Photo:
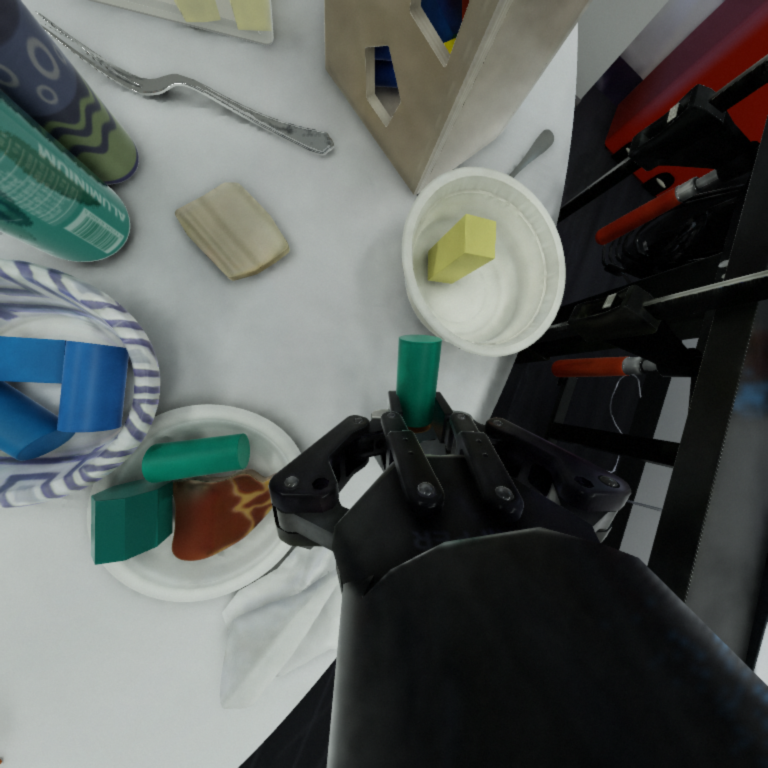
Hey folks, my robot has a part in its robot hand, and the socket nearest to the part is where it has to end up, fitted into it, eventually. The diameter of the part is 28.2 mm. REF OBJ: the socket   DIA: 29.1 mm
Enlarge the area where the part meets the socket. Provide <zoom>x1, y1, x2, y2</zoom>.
<zoom>320, 310, 490, 480</zoom>
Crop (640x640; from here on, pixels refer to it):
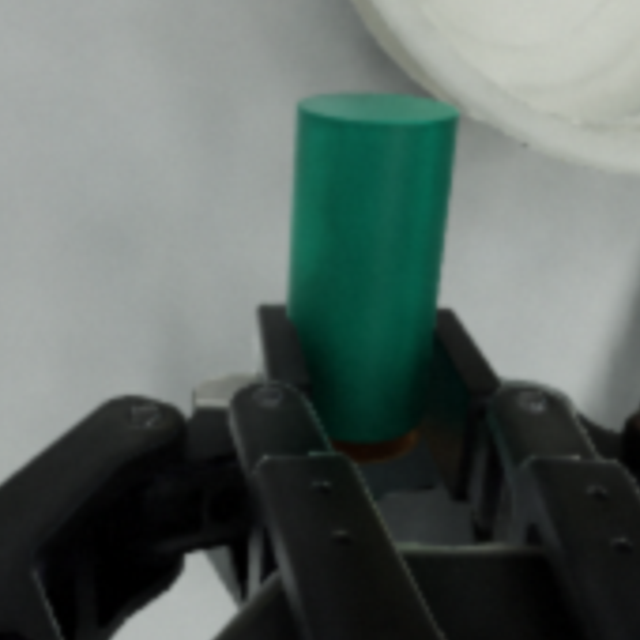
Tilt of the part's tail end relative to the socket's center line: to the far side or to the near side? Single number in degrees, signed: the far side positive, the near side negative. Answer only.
-6
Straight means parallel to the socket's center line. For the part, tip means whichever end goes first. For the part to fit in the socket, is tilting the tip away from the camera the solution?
No
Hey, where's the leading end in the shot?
(352, 405)
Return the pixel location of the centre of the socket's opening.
(341, 427)
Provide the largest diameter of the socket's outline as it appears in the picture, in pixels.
146 px
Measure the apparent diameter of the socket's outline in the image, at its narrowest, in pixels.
63 px
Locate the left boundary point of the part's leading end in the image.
(281, 398)
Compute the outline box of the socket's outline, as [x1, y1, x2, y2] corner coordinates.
[269, 397, 414, 461]
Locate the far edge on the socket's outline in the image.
(343, 397)
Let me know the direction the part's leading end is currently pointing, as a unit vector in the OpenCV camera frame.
[-0.02, 0.93, 0.37]
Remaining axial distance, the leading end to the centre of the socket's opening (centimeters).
0.51 cm
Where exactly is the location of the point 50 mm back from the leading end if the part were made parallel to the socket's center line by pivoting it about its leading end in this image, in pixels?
(366, 153)
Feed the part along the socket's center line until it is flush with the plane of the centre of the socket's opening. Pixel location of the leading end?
(351, 428)
